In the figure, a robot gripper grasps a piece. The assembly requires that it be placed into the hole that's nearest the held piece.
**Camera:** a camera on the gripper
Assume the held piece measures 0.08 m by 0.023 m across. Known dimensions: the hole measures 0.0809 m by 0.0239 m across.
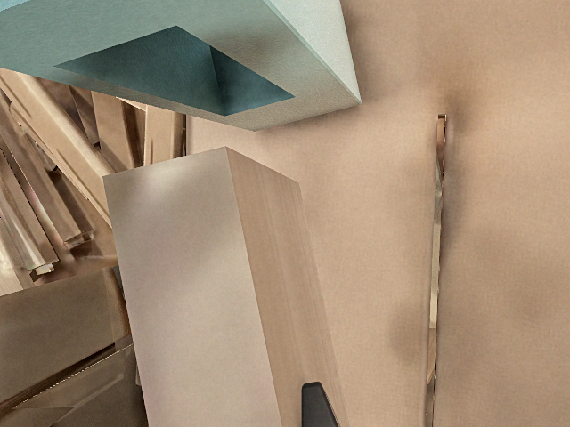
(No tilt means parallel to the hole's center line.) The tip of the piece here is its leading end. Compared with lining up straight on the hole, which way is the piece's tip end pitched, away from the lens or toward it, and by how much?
Away from the lens, 4°
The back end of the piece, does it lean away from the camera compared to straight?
No
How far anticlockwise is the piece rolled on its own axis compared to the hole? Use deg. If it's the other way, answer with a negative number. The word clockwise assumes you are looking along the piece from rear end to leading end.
-5
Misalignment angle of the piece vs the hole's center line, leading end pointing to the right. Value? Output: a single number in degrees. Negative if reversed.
1
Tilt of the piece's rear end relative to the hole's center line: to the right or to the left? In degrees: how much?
Left, 1 degree
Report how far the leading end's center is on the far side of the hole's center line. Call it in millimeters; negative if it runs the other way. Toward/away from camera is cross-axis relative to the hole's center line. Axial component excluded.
3.6
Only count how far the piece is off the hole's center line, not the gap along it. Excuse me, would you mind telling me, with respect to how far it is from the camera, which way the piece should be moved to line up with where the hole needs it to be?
Nearer the camera
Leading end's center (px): (228, 180)
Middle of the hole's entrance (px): (208, 85)
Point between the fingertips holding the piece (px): (248, 404)
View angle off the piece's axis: 82 degrees
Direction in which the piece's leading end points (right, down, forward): [-0.20, -0.98, 0.06]
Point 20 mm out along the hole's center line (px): (226, 167)
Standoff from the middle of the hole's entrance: 22.8 mm
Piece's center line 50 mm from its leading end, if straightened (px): (271, 378)
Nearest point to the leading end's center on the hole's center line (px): (229, 179)
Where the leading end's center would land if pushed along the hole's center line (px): (208, 89)
